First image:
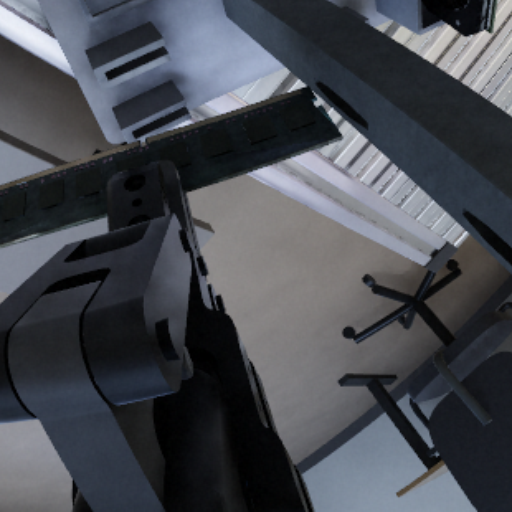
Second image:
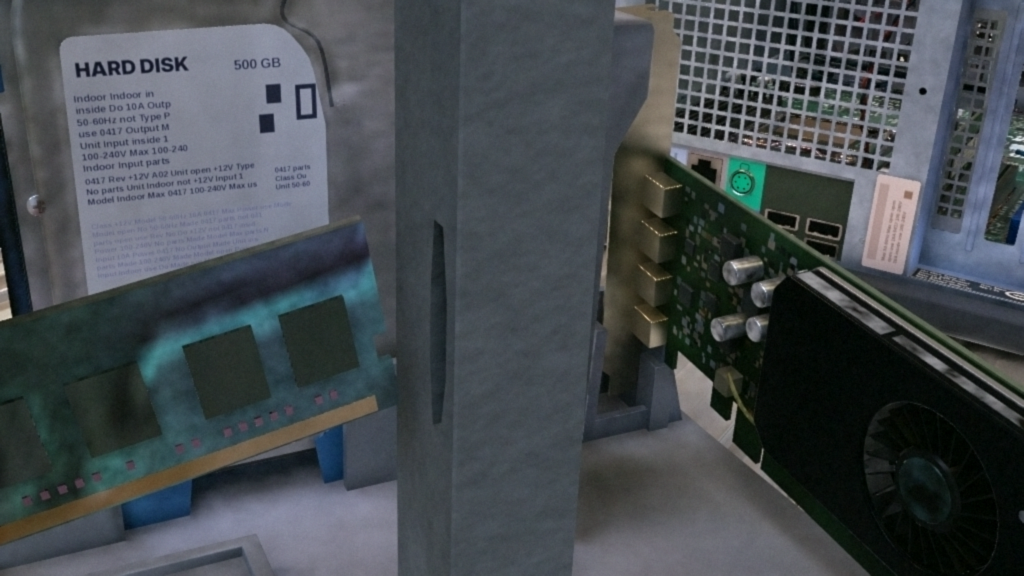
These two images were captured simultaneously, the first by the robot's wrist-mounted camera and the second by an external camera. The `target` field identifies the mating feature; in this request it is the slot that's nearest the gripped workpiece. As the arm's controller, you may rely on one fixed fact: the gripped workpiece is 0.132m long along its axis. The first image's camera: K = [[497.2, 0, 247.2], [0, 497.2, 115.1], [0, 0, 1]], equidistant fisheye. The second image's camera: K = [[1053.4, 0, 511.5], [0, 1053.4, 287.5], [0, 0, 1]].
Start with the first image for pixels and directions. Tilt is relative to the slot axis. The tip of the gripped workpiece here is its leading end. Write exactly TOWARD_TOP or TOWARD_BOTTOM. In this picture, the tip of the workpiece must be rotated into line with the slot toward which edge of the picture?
TOWARD_TOP
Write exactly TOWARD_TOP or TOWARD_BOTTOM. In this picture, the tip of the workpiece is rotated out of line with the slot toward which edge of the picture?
TOWARD_BOTTOM
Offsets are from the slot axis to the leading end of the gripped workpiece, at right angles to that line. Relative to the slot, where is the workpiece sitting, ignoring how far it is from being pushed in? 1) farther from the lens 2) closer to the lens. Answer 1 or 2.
2
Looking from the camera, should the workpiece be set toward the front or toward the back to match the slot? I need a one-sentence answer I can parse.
It should be set toward the back.
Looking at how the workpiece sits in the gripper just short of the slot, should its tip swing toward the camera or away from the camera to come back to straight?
Its tip should swing 7.0° away from the camera.
